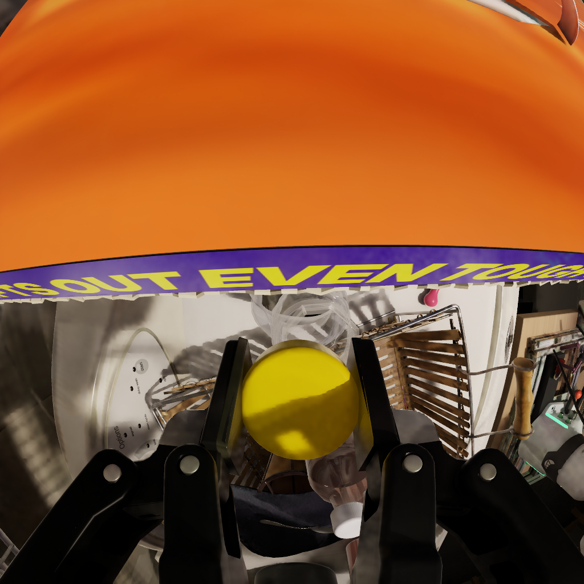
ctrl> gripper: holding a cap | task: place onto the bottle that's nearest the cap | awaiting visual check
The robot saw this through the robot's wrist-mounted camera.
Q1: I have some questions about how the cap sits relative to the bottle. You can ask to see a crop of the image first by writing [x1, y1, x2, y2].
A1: [210, 290, 420, 500]
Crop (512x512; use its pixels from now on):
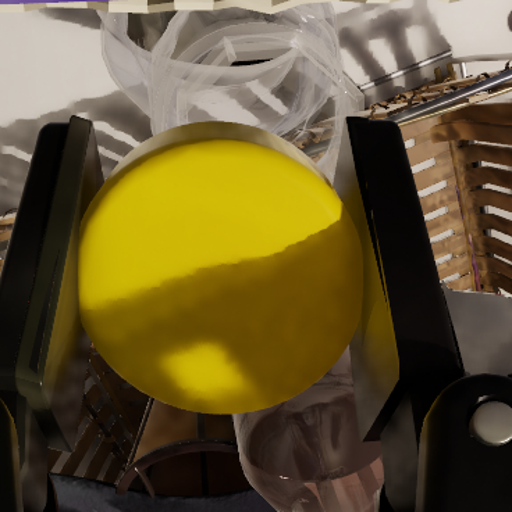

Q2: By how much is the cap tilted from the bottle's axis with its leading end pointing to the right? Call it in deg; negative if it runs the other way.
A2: 0

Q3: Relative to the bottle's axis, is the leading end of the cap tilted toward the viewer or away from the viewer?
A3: Away

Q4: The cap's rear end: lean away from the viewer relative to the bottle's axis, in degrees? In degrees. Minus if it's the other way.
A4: -13

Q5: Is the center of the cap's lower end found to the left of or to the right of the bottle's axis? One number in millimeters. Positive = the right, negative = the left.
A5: -11.0

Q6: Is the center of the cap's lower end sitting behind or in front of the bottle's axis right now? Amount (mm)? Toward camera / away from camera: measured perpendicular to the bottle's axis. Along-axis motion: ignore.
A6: Behind, 8.3 mm
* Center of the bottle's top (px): [273, 141]
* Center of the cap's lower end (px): [219, 249]
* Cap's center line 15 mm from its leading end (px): [219, 284]
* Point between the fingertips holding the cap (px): [219, 170]
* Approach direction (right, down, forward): [-0.03, -0.15, 0.99]
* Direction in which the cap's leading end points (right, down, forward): [0.03, 0.07, 1.00]
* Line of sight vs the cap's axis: 16°
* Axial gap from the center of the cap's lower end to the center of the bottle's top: 14.4 mm
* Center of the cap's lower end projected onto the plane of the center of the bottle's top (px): [214, 206]
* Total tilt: 13°
